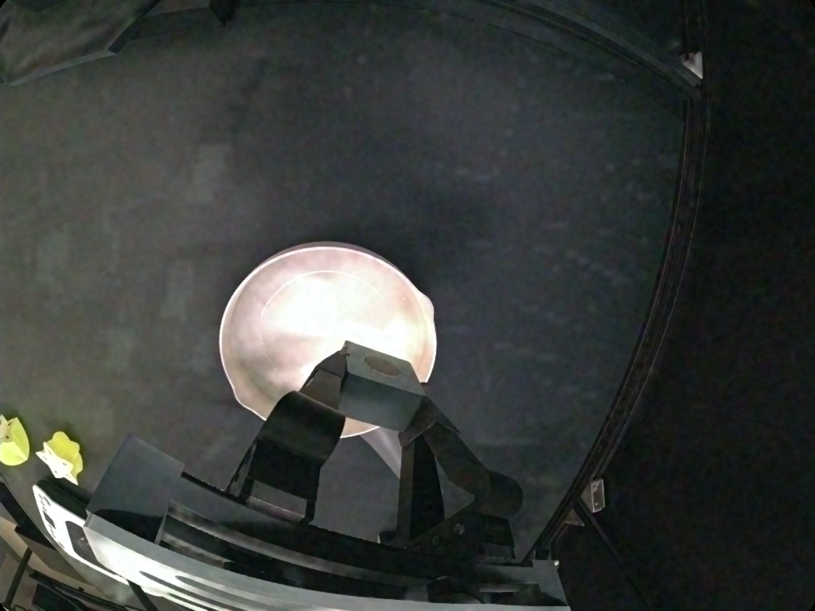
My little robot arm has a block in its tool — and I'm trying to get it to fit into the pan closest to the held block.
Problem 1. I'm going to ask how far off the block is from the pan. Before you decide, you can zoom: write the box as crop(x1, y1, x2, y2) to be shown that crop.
crop(180, 110, 680, 610)
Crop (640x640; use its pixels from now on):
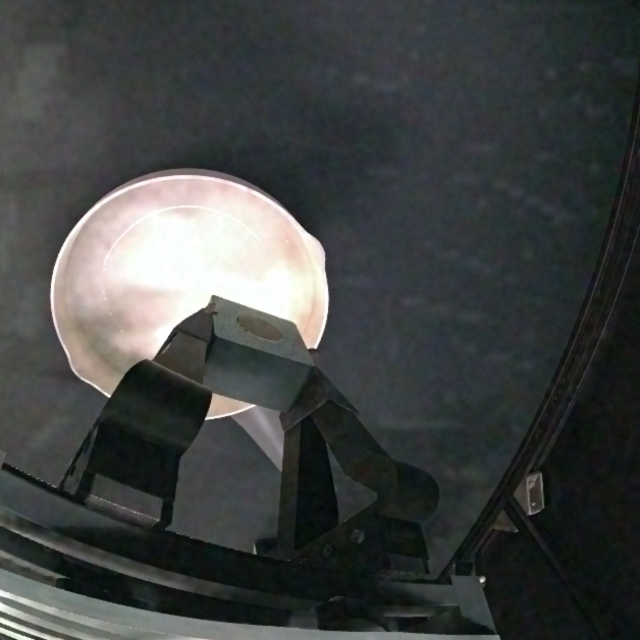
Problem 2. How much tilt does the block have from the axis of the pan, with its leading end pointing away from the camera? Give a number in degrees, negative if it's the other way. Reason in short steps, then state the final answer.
If it were straight, the block would be seen about 32° from end-on
It's seen about 27° from end-on
Its rear end leans 32 - 27 = 5° closer to the camera, so its leading end points farther from the camera
So: 5
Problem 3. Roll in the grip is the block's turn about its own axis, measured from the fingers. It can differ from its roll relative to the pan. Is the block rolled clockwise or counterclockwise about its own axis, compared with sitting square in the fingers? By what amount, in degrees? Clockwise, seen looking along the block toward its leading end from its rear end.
9 degrees counterclockwise
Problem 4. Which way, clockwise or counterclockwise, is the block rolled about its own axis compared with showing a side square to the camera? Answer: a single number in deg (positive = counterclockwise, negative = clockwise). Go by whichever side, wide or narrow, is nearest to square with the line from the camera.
-33
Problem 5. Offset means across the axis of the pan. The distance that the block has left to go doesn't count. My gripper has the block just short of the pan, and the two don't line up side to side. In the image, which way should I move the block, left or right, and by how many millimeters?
Left, 22.6 mm
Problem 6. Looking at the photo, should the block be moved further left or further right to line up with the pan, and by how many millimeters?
Further left, 22.6 mm
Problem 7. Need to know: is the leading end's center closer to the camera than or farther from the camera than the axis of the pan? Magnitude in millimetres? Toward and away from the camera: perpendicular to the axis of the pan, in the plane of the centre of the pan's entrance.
8.2 mm farther
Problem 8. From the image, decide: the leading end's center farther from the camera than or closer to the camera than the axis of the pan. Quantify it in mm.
8.2 mm farther
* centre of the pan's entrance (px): (187, 313)
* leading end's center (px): (244, 330)
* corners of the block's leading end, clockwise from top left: (211, 293), (294, 322), (274, 363), (193, 338)
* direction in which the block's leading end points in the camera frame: [-0.19, -0.27, 0.94]
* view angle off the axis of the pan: 29 degrees
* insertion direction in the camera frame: [-0.20, -0.37, 0.91]
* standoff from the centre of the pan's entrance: 4.2 mm
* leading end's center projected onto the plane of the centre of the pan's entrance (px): (243, 325)
